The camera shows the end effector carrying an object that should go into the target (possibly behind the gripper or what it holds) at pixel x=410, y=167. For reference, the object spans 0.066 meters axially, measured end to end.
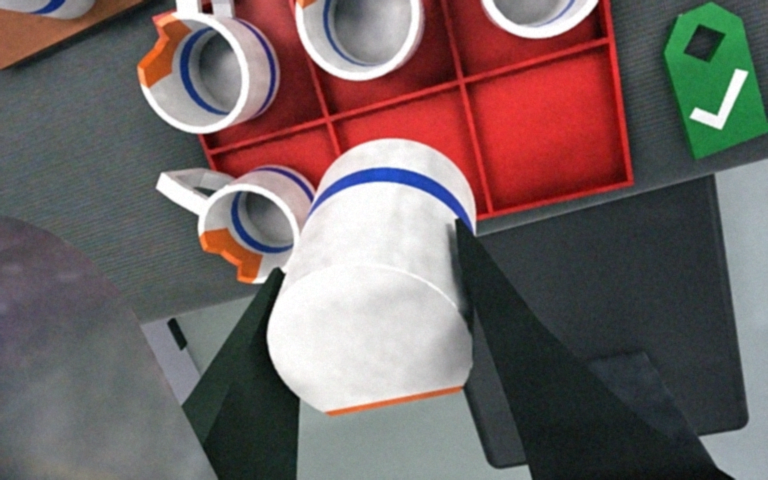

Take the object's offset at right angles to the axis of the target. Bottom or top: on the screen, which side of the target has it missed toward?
top

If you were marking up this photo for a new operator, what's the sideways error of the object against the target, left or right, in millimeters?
Right, 5 mm

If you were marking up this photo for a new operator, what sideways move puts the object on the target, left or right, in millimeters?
Left, 5 mm

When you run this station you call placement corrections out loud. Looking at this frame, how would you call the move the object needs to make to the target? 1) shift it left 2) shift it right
1

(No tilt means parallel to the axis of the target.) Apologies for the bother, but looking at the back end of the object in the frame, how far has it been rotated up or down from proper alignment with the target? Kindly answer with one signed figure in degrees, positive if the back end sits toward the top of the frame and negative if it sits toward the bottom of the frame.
-8.4°

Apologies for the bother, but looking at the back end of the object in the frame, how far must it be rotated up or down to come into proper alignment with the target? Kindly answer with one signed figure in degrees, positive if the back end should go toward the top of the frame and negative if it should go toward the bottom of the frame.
+8.4°

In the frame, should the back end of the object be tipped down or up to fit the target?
up
